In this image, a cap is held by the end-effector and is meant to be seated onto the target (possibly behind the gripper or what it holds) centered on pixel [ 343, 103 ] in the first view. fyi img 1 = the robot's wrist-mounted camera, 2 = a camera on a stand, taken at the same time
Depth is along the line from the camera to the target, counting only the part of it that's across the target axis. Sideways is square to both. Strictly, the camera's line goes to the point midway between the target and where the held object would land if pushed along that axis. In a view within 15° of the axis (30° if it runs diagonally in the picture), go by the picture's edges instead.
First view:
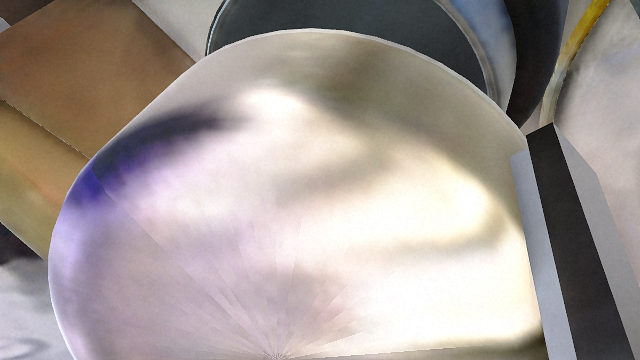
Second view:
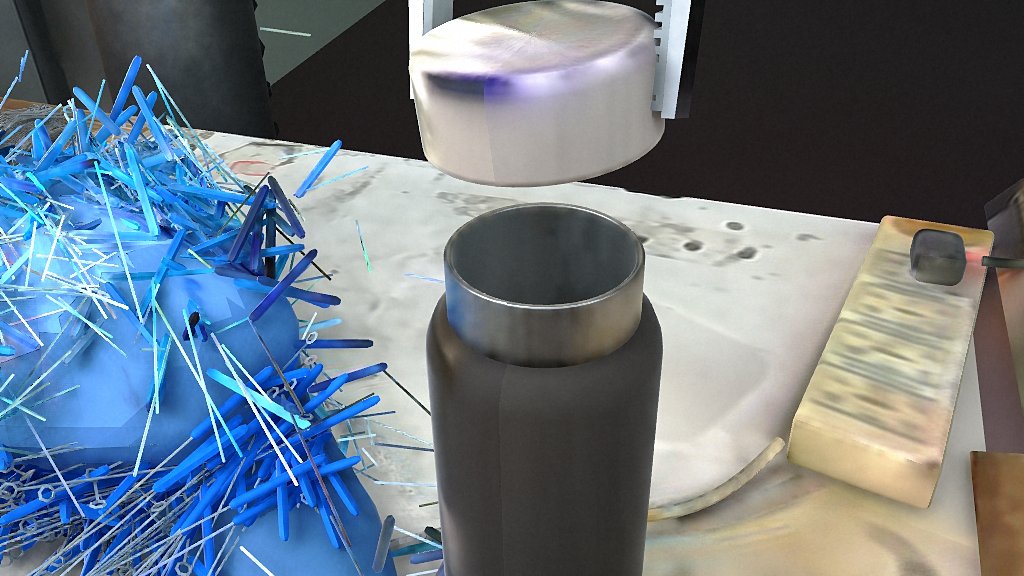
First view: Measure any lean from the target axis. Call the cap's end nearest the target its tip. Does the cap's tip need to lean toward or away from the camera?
It needs to lean toward the camera.
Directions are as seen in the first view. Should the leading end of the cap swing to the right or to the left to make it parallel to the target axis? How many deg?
1° right
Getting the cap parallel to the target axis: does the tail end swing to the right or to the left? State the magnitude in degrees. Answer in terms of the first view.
1° left
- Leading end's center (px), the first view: (334,237)
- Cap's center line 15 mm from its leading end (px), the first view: (306,297)
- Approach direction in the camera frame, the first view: [0.32, -0.57, 0.76]
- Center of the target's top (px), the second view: (544,249)
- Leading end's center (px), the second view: (542,130)
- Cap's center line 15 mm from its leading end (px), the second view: (537,80)
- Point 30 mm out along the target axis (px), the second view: (544,157)
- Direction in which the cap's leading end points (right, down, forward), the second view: [0.11, 0.83, 0.55]
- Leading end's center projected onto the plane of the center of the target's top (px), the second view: (542,232)
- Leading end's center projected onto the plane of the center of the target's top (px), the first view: (388,127)
